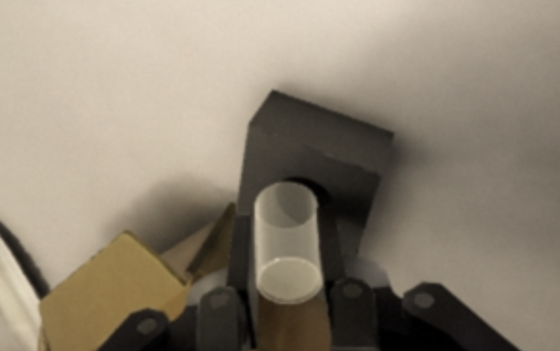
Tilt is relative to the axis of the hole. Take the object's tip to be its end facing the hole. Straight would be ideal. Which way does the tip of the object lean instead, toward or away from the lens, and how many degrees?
Away from the lens, 9°

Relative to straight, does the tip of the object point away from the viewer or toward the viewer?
away

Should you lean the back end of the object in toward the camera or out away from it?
away

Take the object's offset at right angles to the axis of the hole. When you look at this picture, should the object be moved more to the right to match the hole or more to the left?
right

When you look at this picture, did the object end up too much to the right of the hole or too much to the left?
left

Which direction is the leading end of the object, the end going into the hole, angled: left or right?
left

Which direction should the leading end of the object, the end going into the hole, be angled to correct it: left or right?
right

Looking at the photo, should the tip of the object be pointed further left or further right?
It should be pointed further right.
